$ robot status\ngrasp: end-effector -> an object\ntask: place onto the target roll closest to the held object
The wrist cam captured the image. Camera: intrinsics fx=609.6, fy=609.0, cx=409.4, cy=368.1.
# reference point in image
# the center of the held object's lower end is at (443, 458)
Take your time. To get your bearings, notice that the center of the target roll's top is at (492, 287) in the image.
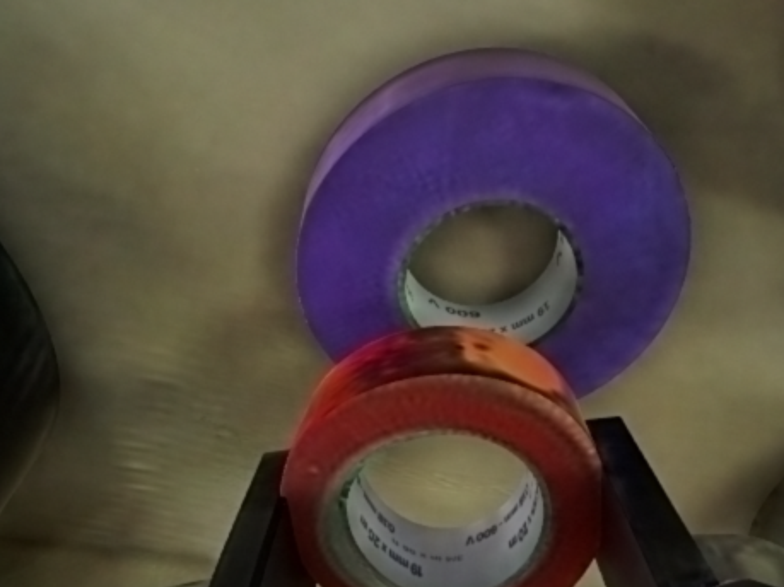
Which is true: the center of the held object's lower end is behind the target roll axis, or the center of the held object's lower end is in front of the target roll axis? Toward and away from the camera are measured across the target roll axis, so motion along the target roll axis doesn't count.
Behind

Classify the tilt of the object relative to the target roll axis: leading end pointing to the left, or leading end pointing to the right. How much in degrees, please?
Left, 1 degree

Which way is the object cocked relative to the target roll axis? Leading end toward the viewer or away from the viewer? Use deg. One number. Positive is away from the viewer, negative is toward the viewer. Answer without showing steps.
13

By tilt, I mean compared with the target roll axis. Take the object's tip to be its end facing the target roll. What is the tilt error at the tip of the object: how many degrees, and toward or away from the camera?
13° away from the camera

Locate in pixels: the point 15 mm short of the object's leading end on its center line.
(446, 514)

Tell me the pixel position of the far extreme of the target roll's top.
(501, 424)

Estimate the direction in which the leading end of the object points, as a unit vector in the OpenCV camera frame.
[0.02, -0.45, 0.89]

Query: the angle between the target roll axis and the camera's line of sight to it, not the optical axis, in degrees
33 degrees

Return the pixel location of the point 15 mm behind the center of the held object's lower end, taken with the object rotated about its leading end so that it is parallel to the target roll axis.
(446, 529)

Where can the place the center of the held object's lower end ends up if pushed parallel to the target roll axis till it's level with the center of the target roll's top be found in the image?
(438, 369)
